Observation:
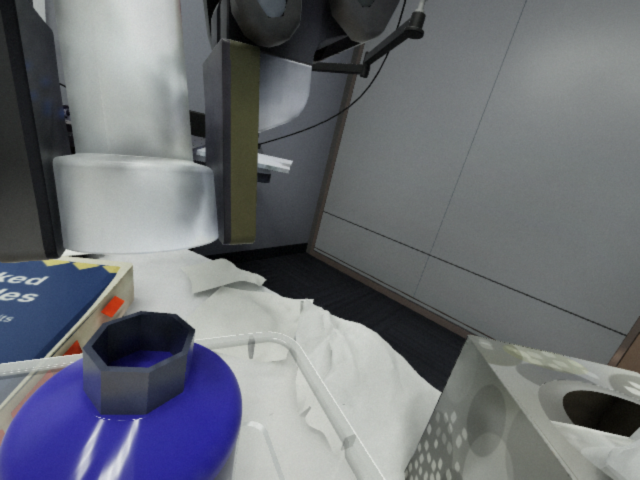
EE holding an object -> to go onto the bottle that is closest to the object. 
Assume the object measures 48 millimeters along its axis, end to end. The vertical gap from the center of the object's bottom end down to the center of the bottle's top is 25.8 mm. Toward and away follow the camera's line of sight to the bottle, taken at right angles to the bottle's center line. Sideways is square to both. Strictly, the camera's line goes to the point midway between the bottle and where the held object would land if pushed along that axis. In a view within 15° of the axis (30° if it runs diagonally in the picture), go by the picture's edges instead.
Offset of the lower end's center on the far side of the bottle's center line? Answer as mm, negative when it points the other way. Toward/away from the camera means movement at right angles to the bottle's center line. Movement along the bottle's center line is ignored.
-0.4
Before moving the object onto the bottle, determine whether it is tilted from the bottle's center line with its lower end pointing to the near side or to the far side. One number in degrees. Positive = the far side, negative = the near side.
-10
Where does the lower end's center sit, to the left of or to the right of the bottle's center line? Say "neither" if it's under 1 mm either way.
neither
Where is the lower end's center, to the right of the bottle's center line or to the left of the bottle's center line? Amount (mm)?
Left, 0.3 mm
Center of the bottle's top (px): (144, 337)
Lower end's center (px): (149, 238)
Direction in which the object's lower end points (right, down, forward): [-0.05, 0.98, 0.21]
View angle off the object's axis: 79°
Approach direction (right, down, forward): [-0.23, 0.93, 0.30]
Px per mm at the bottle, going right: 4.9
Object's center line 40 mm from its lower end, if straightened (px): (162, 18)
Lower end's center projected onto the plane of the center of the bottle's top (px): (143, 339)
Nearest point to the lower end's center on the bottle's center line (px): (150, 237)
